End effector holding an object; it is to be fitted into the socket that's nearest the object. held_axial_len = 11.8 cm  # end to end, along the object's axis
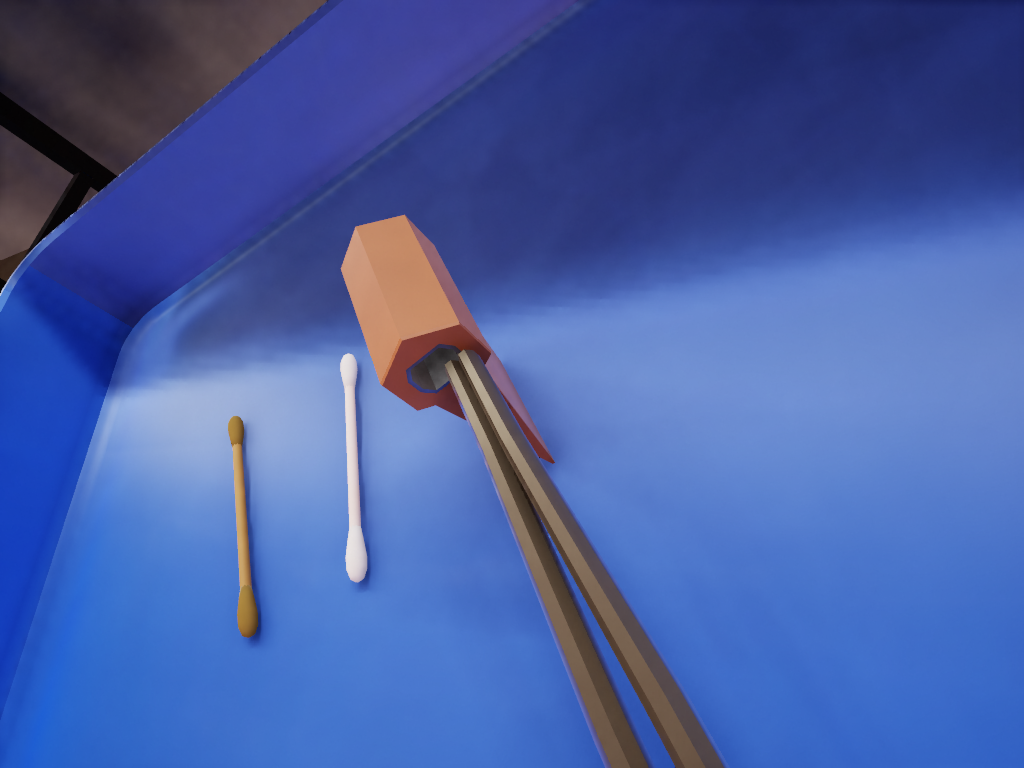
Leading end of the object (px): (462, 363)
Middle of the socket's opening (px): (437, 369)
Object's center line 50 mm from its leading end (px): (604, 648)
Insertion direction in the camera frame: [-0.36, -0.66, 0.67]
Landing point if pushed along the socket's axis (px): (460, 360)

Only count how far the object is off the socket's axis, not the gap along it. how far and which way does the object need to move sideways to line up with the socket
4 mm left

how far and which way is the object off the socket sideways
4 mm right

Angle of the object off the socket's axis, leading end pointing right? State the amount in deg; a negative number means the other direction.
-1

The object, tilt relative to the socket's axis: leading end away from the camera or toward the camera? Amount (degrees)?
Toward, 2 degrees
